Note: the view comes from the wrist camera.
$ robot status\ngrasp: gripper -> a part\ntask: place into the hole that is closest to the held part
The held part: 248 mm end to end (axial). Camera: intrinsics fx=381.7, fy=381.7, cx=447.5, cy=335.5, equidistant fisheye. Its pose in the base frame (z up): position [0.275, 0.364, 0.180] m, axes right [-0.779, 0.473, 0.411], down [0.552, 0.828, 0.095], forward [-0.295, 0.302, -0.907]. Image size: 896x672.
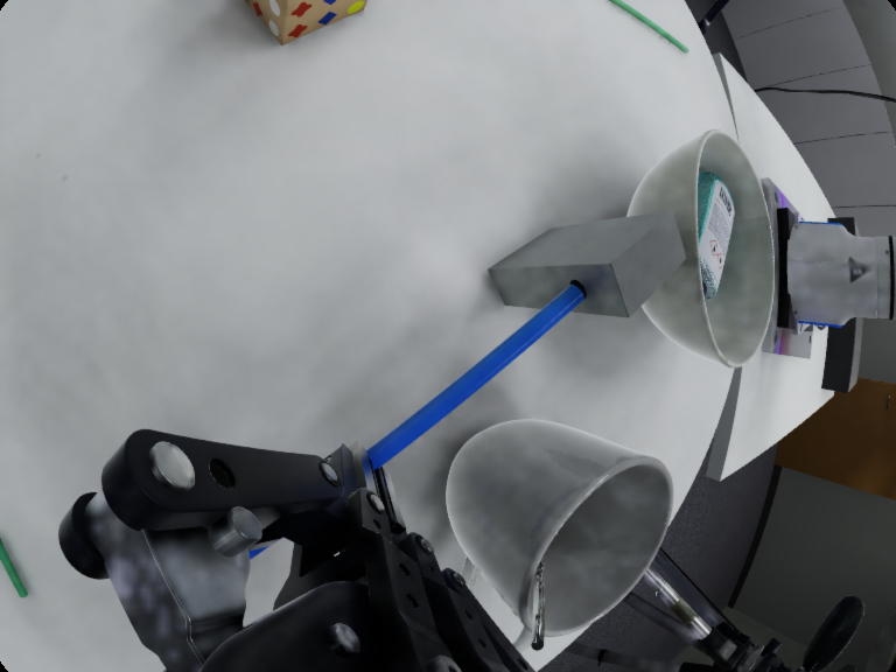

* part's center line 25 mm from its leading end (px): (532,329)
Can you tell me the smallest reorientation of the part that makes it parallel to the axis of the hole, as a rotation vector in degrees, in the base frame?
[0, -9, -6]
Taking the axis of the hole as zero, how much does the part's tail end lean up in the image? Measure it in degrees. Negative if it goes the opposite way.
-1
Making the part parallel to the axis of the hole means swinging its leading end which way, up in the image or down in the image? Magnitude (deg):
1 degree down
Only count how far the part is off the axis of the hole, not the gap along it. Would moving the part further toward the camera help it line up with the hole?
No
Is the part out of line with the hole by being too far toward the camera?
Yes
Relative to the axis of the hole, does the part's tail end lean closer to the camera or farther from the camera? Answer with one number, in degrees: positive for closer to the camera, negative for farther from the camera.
-10
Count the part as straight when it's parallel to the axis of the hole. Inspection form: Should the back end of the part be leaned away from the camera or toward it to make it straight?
The back end should be leaned 10° toward the camera.
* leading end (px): (577,292)
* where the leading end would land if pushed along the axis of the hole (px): (581,289)
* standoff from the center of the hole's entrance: 2 mm
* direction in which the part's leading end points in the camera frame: [0.78, -0.61, 0.13]
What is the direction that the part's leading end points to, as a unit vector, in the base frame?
[-0.98, -0.10, 0.15]
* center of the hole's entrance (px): (578,290)
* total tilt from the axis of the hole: 10 degrees
